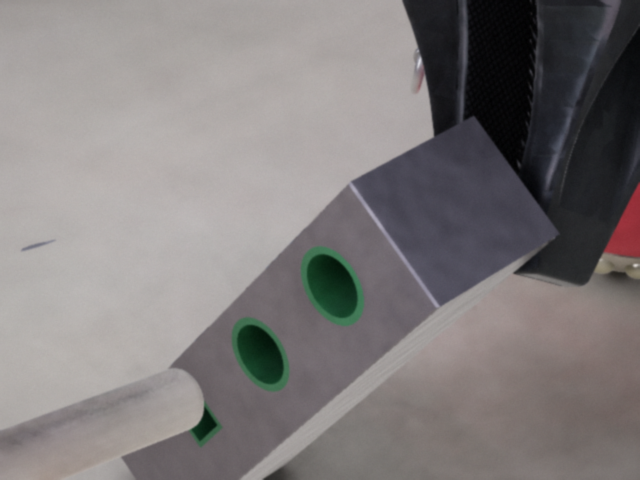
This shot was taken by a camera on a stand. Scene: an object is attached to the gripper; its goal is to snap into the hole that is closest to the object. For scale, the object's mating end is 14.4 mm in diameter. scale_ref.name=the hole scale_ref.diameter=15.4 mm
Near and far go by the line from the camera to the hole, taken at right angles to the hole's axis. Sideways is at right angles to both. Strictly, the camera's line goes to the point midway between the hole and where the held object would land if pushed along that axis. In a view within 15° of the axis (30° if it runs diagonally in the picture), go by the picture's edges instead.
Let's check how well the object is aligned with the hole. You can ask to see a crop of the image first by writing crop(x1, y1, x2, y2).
crop(20, 130, 370, 480)
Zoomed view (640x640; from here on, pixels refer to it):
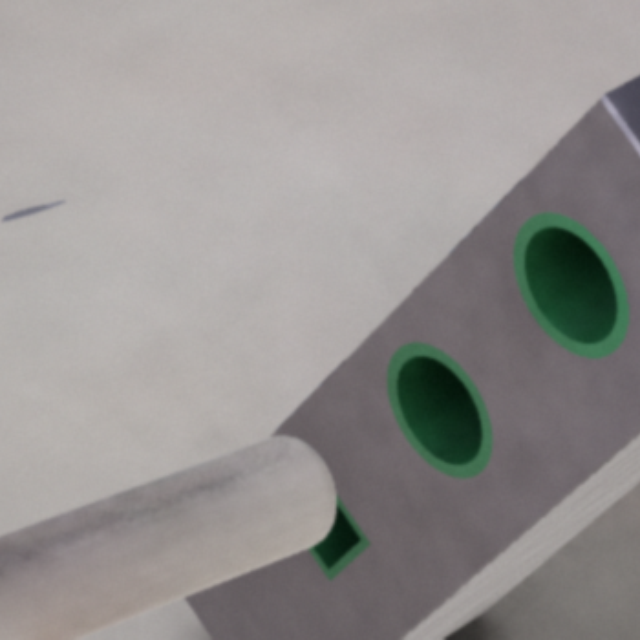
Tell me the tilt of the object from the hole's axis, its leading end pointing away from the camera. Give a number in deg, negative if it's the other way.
5
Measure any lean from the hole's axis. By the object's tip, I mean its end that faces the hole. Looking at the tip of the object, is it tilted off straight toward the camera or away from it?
Away
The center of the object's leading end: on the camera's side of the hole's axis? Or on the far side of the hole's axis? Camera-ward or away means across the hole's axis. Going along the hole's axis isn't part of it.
Camera's side
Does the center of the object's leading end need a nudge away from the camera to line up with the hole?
Yes
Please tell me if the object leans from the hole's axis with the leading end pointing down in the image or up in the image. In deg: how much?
Down, 8°
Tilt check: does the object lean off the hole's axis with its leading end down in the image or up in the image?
Down
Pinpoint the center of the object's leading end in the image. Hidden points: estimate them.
x=306, y=486
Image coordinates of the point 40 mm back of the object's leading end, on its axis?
x=52, y=583
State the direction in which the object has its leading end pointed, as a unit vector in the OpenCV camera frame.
[0.70, -0.23, 0.67]
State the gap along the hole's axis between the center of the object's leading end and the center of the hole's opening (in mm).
25.9 mm
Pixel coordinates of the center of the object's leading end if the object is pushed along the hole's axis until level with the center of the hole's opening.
x=453, y=400
